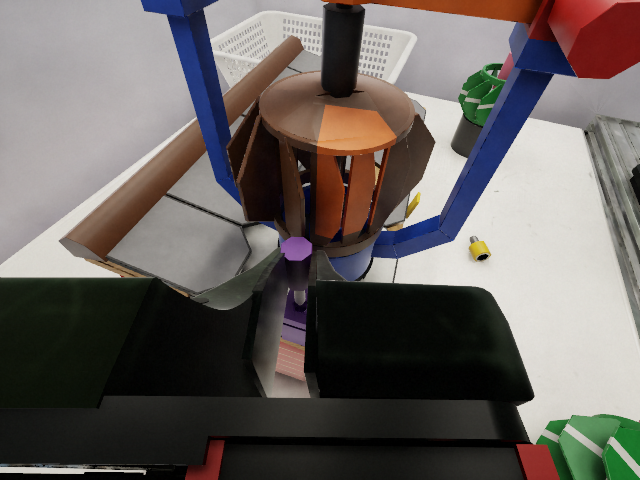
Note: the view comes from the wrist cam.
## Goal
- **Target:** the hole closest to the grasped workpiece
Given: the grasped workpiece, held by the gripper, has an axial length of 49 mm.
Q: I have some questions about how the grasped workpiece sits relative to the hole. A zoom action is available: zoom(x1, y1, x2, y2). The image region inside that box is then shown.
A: zoom(260, 230, 360, 330)
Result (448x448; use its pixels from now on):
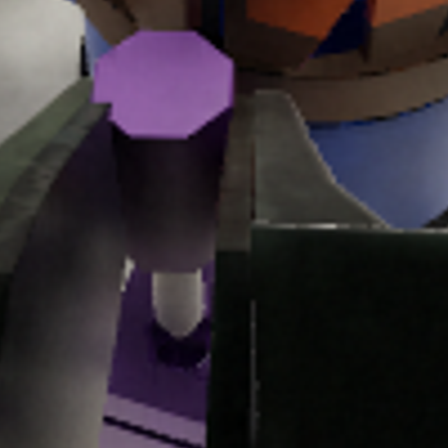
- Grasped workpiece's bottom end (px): [180, 326]
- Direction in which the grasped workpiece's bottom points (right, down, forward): [-0.01, 0.66, 0.75]
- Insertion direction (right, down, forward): [-0.03, 0.63, 0.78]
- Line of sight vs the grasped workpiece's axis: 30°
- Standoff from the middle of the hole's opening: 3.3 mm
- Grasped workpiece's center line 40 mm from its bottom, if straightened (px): [174, 147]
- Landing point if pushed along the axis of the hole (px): [181, 338]
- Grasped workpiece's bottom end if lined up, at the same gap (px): [181, 327]
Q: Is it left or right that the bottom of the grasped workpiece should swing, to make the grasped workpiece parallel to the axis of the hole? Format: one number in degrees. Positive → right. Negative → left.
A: -1
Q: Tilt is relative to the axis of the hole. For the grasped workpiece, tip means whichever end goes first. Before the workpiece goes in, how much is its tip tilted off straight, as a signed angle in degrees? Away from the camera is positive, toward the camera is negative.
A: -2°
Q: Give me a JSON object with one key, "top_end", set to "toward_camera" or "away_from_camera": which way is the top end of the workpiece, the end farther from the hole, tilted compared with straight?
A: {"top_end": "away_from_camera"}
